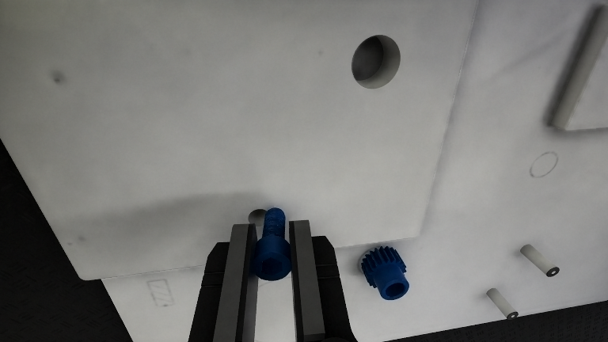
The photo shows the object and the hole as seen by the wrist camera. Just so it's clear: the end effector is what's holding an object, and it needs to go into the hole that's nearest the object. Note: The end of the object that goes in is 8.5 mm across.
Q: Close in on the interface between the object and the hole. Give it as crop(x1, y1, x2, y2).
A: crop(220, 170, 320, 270)
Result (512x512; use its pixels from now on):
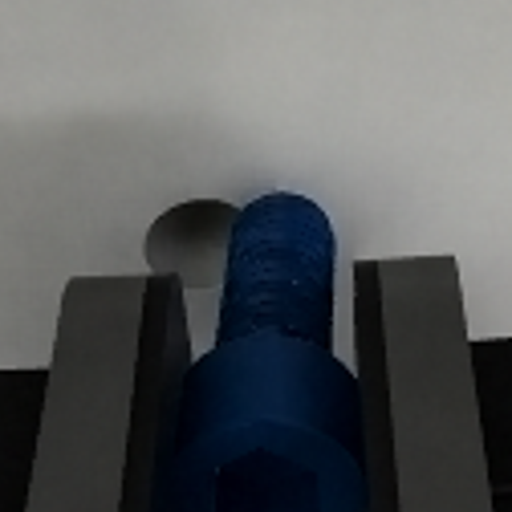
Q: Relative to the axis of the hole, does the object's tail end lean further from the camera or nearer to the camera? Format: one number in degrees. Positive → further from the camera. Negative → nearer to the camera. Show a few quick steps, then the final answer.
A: If it were straight, the object would be seen about 38° from end-on
It's seen about 36° from end-on
Its tail end leans 38 - 36 = 2° nearer to the camera, so its leading end points further from the camera
Answer: -2
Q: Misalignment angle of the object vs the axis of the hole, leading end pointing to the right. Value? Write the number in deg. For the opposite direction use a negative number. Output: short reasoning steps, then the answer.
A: Leading end at (283, 235)
20 mm back along its center line: (271, 411)
If it were straight, that would be at (307, 417)
The difference has a component of 35.3 px to the left
At about 14.88 px/mm, that's 35.3 / 14.88 = 2.4 mm
Its tail end leans asin(2.4 / 20) = 7° that way, so its leading end points to the right
Answer: +7
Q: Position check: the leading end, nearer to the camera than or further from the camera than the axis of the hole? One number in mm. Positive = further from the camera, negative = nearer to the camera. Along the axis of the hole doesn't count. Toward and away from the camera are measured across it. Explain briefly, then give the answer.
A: Leading end at (283, 235), hole at (202, 247)
Gap along the axis ≈ 1.4 mm
Pushed straight in, it lands at (282, 224)
Its miss has a component of 13.3 px nearer to the camera
Scale that way ≈ 9.92 px/mm
Offset = 13.3 / 9.92 = 1.3 mm
Answer: -1.3
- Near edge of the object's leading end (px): (280, 192)
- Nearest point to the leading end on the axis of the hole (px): (202, 258)
